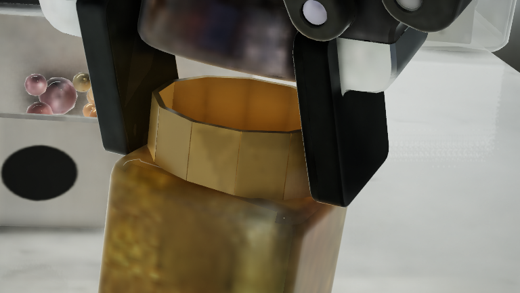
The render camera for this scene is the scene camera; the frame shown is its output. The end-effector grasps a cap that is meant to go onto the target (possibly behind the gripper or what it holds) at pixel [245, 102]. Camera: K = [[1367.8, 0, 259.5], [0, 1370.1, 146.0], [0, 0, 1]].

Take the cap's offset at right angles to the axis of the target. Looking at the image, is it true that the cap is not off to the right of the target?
Yes
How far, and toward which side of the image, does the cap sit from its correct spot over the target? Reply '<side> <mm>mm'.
left 0.8mm
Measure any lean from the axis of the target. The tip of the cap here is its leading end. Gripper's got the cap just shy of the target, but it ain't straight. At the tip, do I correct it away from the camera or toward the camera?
Away
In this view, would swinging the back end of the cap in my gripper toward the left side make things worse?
No
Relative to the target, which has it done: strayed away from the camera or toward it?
toward
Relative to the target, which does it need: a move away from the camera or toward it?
away
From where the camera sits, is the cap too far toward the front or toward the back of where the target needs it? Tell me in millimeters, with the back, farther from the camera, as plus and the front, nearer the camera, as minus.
-3.3 mm
